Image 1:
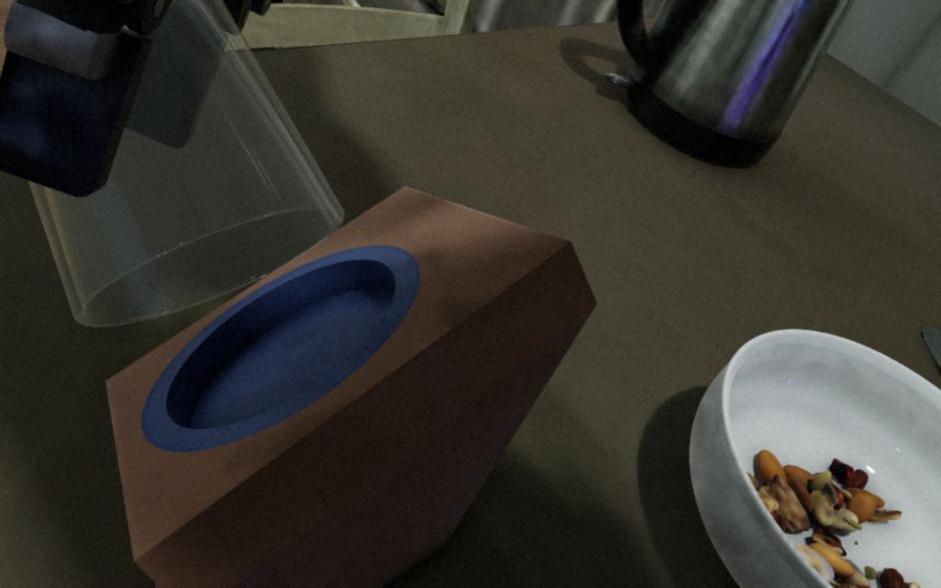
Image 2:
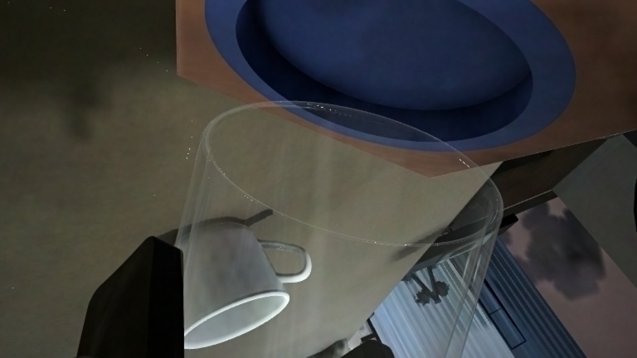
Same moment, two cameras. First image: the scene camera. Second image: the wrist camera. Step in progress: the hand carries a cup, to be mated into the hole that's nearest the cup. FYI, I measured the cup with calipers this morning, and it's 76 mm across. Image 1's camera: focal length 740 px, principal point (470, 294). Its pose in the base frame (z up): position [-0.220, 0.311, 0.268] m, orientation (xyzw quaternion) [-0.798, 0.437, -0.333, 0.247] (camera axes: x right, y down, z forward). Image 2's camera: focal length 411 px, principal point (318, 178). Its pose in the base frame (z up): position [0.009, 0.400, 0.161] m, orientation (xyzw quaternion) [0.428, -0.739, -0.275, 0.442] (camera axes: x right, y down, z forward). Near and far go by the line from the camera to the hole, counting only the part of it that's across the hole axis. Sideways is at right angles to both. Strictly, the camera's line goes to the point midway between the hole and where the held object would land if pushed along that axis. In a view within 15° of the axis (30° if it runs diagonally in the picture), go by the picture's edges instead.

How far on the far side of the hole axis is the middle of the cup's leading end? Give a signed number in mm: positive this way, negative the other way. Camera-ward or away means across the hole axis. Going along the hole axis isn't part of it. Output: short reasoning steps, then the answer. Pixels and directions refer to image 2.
Image 2: leading end at (344, 191), hole at (373, 81)
Image 1: leading end at (215, 260), hole at (280, 335)
Let g be the gap along the axis, d the offset away from image 2's camera, and s the offset to the right in image 2
s ≈ 0.6 mm
In image 2 it looks 28.6 mm out along the axis: 0.88 g + 0.47 d = 28.6
In image 1 it looks -3.0 mm across the axis (right is positive): -0.93 d + 0.36 s = -3.0
Solving: g = 30.7 mm, d = 3.5 mm
Final answer: 3.5
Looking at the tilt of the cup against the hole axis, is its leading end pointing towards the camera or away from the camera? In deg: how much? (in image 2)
Away, 11°
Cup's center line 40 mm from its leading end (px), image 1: (151, 120)
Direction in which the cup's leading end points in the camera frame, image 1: [0.28, 0.88, 0.37]
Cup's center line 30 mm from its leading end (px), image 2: (312, 306)
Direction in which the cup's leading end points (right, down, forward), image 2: [0.26, -0.88, 0.40]
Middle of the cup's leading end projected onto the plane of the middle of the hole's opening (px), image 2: (373, 87)
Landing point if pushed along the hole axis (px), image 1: (273, 342)
